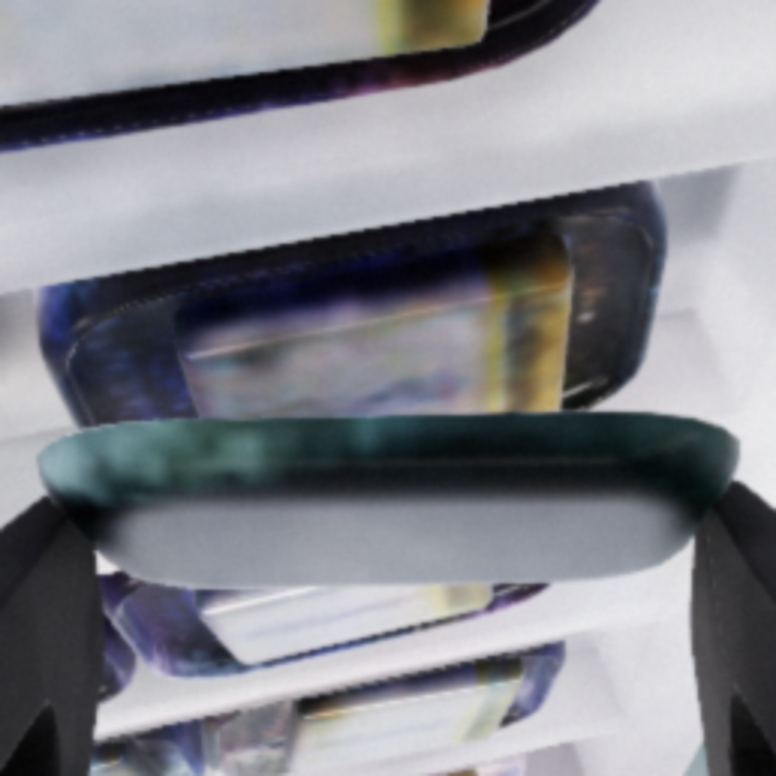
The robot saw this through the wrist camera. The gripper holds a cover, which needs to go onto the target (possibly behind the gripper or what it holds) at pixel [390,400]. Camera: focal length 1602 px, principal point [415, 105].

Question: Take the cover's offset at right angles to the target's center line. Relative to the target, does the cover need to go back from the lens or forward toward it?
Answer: Back from the lens, 6.1 mm.

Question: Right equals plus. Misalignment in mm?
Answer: -1.2 mm

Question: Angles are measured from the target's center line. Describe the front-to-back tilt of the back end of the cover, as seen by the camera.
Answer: Leaning away from the camera

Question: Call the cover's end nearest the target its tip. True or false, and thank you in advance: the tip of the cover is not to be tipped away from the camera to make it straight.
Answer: False

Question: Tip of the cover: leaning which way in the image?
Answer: Right

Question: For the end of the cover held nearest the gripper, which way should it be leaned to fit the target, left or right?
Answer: right

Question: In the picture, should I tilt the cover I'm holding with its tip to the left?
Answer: Yes
